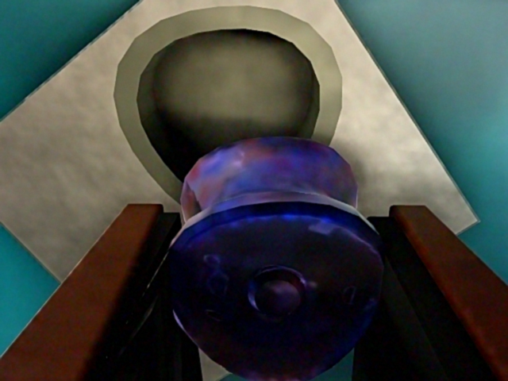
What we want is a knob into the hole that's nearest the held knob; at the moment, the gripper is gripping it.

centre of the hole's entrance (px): [229, 117]
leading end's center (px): [269, 210]
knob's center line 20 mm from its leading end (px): [276, 294]
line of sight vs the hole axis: 12°
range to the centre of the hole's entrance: 7.4 cm
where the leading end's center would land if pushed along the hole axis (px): [269, 194]

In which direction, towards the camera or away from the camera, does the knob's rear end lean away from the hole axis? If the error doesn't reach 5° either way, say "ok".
ok

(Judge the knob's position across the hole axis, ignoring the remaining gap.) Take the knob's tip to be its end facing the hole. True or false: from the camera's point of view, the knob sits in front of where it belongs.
False

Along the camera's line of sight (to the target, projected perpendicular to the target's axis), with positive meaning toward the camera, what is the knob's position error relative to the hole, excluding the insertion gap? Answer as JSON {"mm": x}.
{"mm": -11.4}

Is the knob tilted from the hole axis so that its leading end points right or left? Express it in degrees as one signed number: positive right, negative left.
-1
